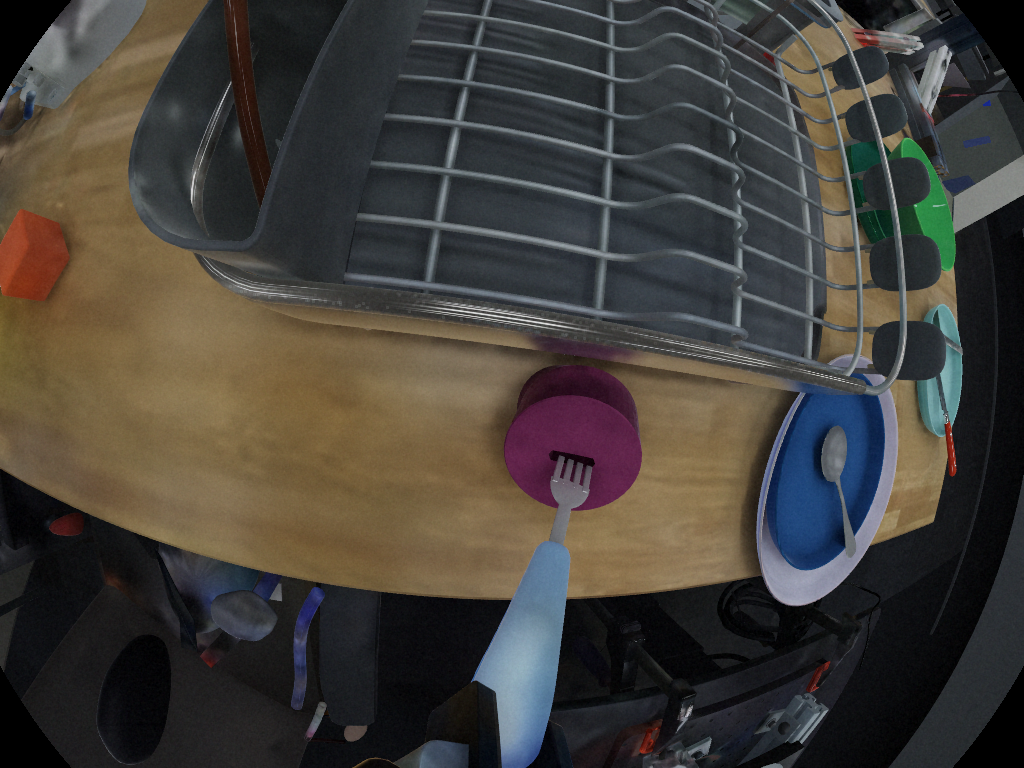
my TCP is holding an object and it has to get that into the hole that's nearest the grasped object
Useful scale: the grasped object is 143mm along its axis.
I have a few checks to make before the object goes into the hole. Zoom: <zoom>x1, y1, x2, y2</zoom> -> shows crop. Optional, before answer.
<zoom>500, 420, 640, 560</zoom>
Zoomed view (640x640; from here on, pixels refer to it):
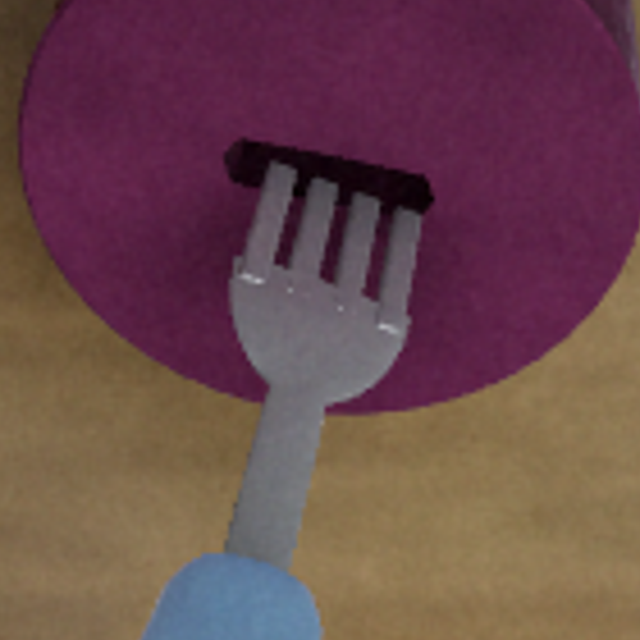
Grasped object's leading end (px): (345, 190)
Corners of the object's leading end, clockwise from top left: (272, 157), (423, 211), (418, 222), (267, 168)
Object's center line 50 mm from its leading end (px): (265, 534)
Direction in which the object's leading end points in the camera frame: [0.26, -0.44, 0.86]
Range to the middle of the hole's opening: 19.9 cm
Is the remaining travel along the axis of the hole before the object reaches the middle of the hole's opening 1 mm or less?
Yes
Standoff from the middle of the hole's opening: 1 mm
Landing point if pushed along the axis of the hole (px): (346, 185)
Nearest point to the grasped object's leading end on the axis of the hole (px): (327, 183)
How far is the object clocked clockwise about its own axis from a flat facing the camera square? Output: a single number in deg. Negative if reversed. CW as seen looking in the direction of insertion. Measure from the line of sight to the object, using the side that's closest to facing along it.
10.1
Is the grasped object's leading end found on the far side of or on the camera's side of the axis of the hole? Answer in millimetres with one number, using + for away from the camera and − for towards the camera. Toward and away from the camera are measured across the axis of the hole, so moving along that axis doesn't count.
1
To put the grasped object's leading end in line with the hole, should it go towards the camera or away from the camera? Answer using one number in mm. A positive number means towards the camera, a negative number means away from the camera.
1
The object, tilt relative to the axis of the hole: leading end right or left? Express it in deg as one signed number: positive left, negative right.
-2.3
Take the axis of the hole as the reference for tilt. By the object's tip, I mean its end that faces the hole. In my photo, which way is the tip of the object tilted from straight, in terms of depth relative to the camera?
Toward the camera
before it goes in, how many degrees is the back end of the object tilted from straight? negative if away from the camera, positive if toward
-3.0°
